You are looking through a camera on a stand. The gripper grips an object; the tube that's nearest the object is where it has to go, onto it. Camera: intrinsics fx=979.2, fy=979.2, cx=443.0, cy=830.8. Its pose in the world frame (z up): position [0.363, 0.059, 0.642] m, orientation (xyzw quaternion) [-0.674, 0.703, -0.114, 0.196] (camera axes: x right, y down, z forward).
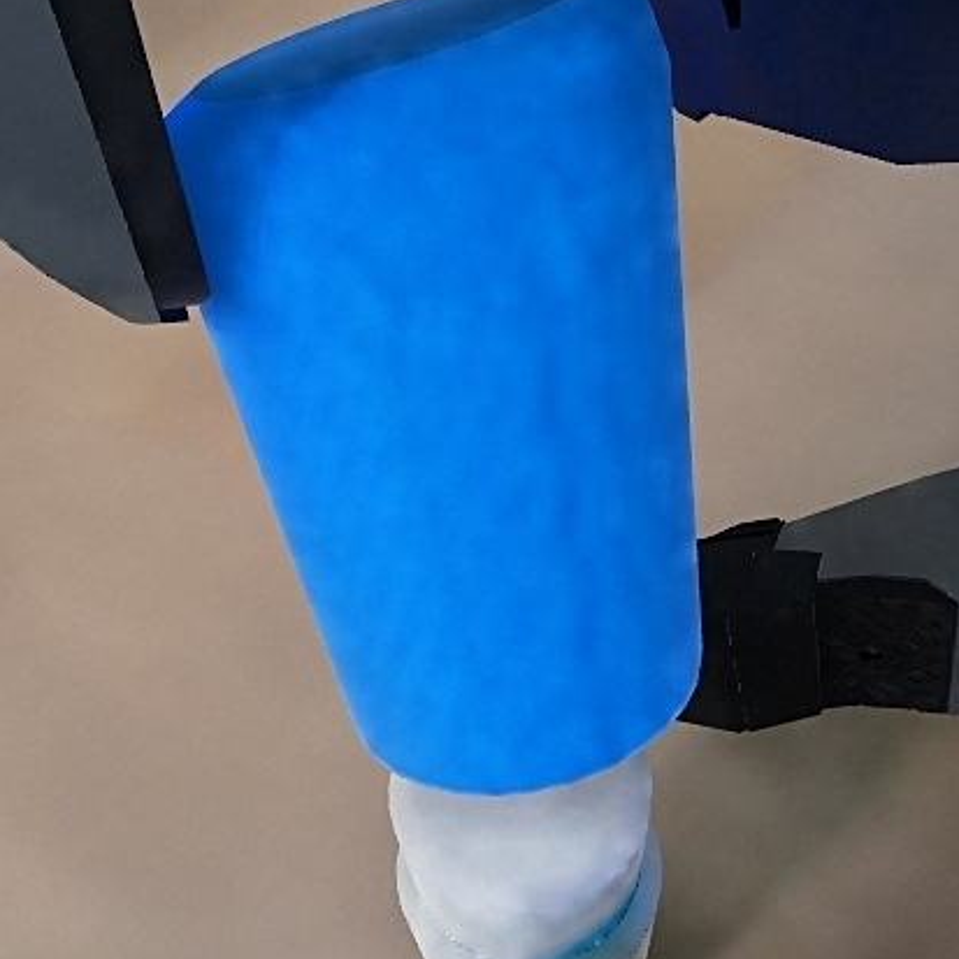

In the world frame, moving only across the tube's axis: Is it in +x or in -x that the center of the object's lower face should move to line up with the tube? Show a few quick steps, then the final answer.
Move right ≈ -1.1 mm, along [0.04, -1.00, 0.00]
Move away from the camera ≈ -1.3 mm, along [1.00, 0.04, 0.00]
x: -1.1 × 0.04 + -1.3 × 1.0 = -1.3 mm
Answer: -x
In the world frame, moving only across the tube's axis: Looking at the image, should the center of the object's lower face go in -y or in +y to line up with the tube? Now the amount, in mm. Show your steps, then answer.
Move right ≈ -1.1 mm, along [0.04, -1.00, 0.00]
Move away from the camera ≈ -1.3 mm, along [1.00, 0.04, 0.00]
y: -1.1 × -1.0 + -1.3 × 0.04 = 1.0 mm
Answer: 1.0 mm +y
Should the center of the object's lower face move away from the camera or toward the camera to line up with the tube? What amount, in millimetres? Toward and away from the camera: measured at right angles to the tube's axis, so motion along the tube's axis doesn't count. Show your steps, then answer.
Lower end at x=521, y=670, tube at x=517, y=780
Gap along the axis ≈ 13.5 mm
Pushed straight on, it lands at x=529, y=764
Its miss has a component of 14.2 px away from the camera
Scale that way ≈ 10.65 px/mm
Offset = 14.2 / 10.65 = 1.3 mm
Answer: 1.3 mm toward
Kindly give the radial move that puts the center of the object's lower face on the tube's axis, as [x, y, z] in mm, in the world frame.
[-1.4, 1.0, 0.0]
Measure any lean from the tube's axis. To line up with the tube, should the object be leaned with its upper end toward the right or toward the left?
Its upper end should be leaned toward the right.
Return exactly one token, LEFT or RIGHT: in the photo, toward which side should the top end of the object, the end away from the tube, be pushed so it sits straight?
RIGHT
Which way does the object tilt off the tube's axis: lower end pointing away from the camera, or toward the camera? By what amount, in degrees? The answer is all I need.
18 degrees toward
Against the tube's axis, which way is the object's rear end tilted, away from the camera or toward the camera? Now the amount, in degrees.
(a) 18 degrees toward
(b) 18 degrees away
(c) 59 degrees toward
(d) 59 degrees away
b
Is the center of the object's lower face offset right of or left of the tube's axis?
right
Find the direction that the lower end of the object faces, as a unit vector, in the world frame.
[-0.30, -0.10, -0.95]
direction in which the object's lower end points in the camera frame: [0.22, 0.67, 0.71]
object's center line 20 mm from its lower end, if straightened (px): x=501, y=450
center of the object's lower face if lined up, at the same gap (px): x=507, y=688
